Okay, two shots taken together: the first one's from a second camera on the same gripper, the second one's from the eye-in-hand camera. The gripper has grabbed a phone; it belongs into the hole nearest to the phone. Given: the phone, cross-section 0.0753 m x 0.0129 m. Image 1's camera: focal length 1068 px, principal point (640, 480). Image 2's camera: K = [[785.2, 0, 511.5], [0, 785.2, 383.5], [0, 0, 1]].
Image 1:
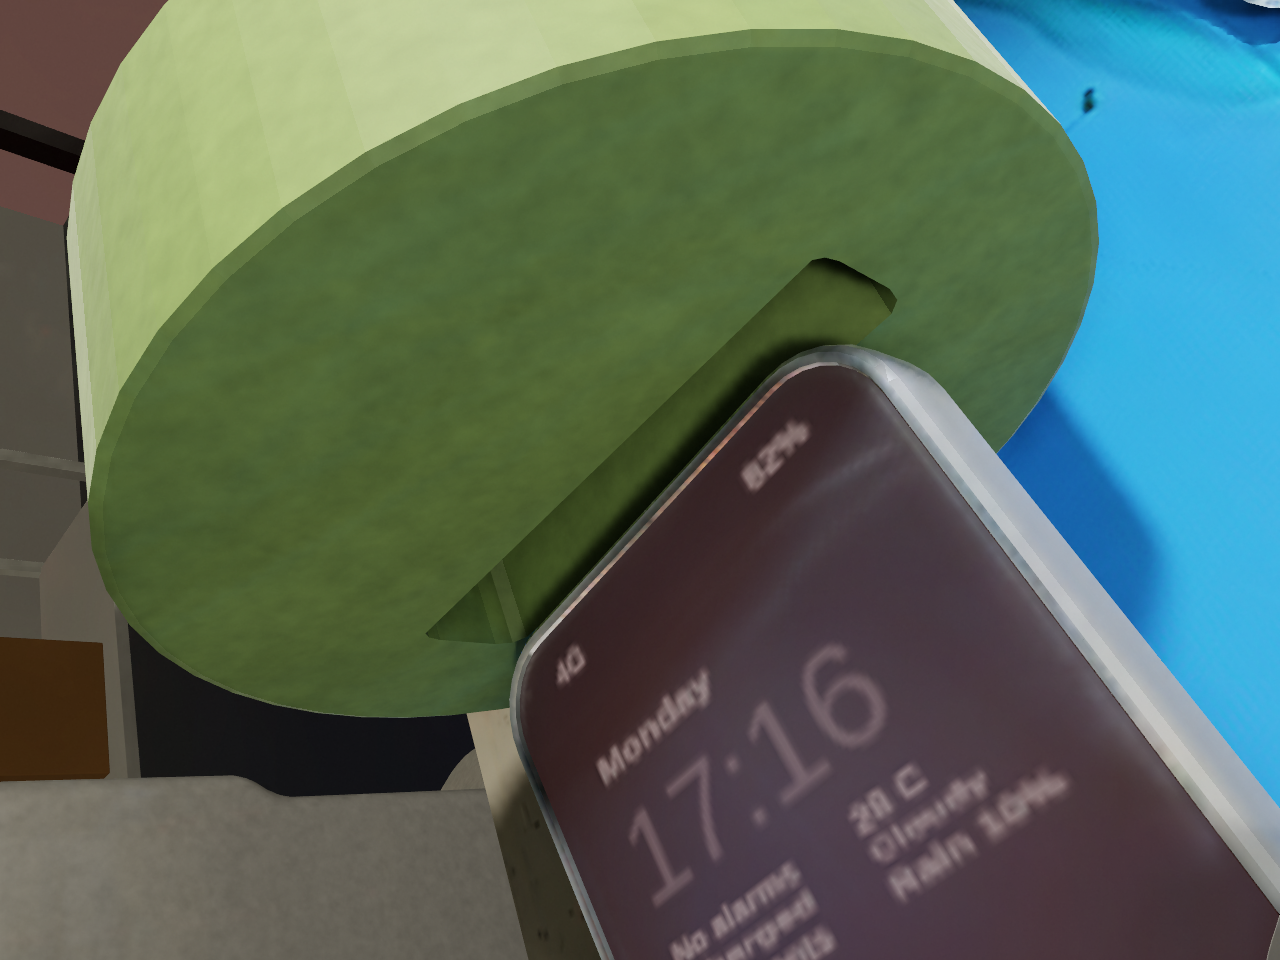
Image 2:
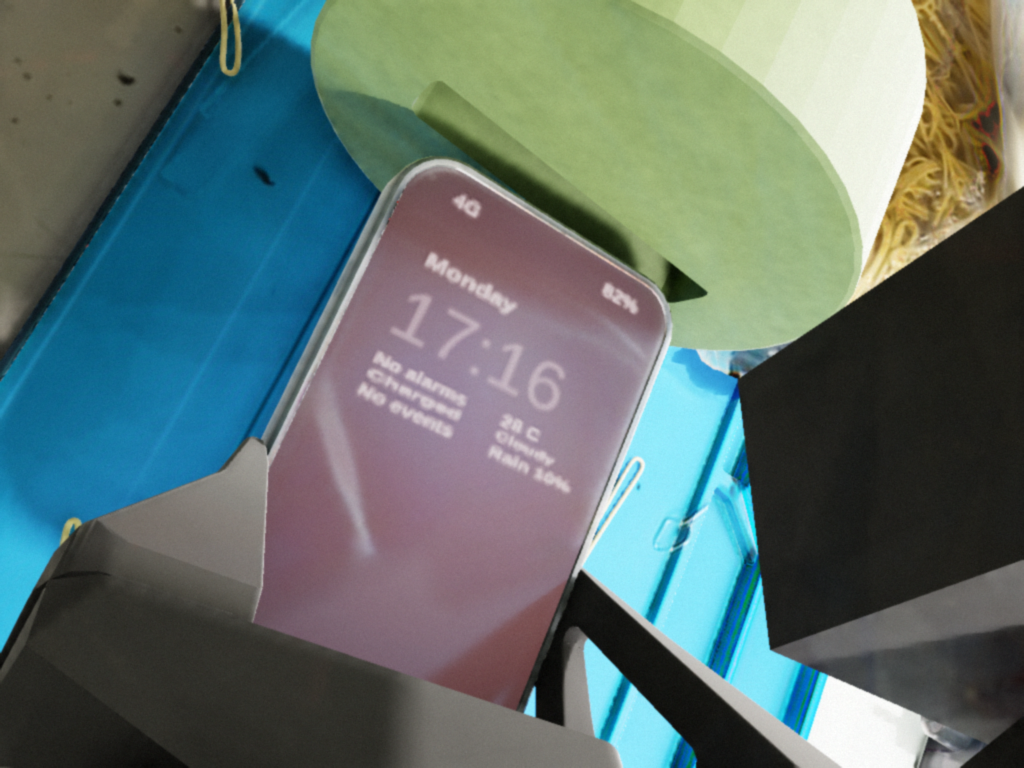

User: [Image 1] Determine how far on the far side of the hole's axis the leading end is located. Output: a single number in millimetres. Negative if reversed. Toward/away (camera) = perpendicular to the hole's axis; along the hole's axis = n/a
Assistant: 1.4
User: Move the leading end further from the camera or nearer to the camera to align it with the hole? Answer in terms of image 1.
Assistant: Nearer
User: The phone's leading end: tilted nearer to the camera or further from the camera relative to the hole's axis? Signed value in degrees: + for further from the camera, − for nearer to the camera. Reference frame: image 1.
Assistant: 0
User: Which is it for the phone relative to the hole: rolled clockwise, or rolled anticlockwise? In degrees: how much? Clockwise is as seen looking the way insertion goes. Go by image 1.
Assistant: Anticlockwise, 2°
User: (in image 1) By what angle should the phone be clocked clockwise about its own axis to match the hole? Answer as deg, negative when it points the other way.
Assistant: 2
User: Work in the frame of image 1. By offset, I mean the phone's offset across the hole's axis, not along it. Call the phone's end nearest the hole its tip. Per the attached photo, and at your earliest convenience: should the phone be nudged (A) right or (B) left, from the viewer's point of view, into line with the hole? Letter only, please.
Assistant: B
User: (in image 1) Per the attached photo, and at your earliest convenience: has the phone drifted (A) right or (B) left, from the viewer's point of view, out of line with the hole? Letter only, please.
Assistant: A
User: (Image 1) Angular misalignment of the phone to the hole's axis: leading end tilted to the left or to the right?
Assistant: Left
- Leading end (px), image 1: (667, 515)
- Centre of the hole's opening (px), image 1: (640, 484)
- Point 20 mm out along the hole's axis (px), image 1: (695, 614)
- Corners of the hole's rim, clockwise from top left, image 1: (420, 638), (821, 251), (908, 298), (516, 645)
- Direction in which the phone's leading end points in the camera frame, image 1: [-0.41, -0.75, 0.52]
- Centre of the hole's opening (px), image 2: (565, 205)
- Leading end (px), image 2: (553, 226)
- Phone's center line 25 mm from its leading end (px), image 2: (511, 322)
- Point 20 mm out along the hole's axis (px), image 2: (528, 277)
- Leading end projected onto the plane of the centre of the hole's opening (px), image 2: (562, 209)
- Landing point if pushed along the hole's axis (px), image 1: (654, 484)
